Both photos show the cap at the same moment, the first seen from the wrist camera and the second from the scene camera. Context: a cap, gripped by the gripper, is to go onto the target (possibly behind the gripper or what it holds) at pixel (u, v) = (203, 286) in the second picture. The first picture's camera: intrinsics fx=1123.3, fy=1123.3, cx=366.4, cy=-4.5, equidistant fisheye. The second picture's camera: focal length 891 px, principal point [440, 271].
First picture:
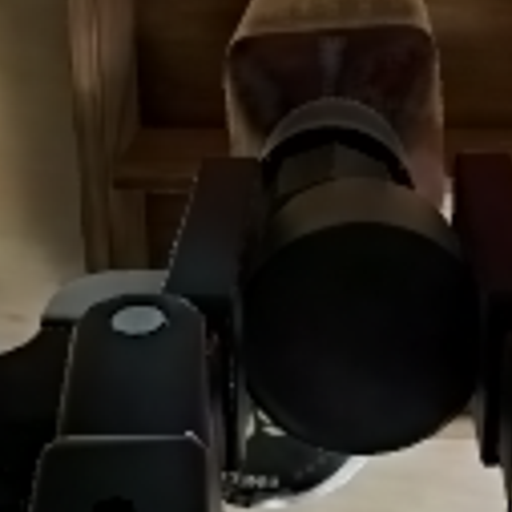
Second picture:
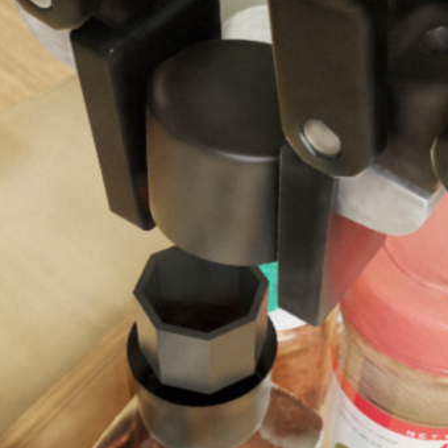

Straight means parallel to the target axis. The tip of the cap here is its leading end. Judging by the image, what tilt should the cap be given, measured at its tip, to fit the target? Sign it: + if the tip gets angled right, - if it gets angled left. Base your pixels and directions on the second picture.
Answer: 3.5°

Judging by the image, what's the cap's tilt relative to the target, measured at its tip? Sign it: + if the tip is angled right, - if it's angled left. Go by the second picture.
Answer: -3.5°

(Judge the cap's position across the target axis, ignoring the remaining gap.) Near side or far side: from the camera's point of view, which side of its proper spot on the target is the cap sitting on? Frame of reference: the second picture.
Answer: Far side

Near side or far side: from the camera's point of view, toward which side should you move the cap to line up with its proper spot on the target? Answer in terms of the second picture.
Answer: Near side

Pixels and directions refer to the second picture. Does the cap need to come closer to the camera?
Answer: Yes.

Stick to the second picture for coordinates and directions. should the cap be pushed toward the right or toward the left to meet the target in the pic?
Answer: toward the left

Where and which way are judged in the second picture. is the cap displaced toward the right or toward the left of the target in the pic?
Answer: toward the right

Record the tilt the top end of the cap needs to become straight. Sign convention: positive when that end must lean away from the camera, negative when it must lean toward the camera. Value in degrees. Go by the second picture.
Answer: -3.7°

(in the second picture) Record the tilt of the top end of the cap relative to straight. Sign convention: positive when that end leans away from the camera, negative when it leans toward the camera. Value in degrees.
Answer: 3.7°

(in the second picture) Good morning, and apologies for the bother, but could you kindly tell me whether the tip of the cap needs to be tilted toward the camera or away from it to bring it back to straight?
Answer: Away
